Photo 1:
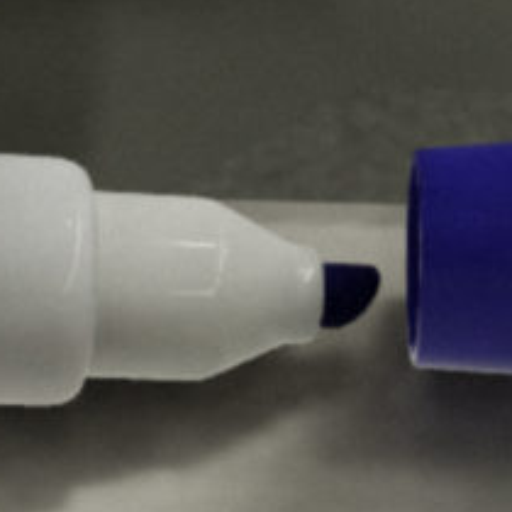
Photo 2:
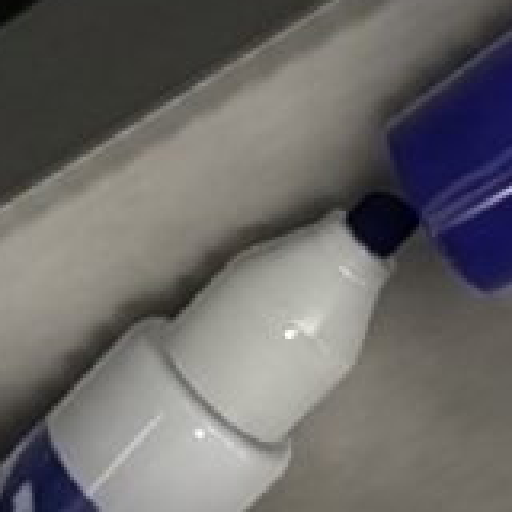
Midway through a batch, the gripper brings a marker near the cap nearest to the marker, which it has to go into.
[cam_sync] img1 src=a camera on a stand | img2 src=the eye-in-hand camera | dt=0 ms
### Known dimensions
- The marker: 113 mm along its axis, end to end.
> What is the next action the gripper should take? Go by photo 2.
Tilt the marker's back end 14° up in the image and 5° away from the camera, pivoting on its leading end. Move the marker 0.0018 m down in the image and 0.0022 m towards the camera. Then push it straight in.
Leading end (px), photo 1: (376, 286)
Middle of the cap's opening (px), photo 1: (413, 258)
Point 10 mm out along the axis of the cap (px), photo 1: (273, 259)
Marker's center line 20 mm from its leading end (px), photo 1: (105, 272)
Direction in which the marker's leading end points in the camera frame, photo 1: [0.98, 0.02, 0.22]
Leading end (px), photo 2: (408, 200)
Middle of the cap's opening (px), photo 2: (442, 208)
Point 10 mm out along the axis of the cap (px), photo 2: (334, 273)
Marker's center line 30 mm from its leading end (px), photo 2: (155, 457)
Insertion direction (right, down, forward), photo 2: [0.78, -0.47, -0.42]
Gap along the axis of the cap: 0.0025 m
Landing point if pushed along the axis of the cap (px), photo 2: (435, 184)
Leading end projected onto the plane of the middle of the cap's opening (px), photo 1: (411, 285)

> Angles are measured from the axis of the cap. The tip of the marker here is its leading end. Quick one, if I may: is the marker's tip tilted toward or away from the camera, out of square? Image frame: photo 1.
Away

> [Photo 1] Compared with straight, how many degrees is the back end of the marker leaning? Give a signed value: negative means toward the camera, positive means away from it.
-15°
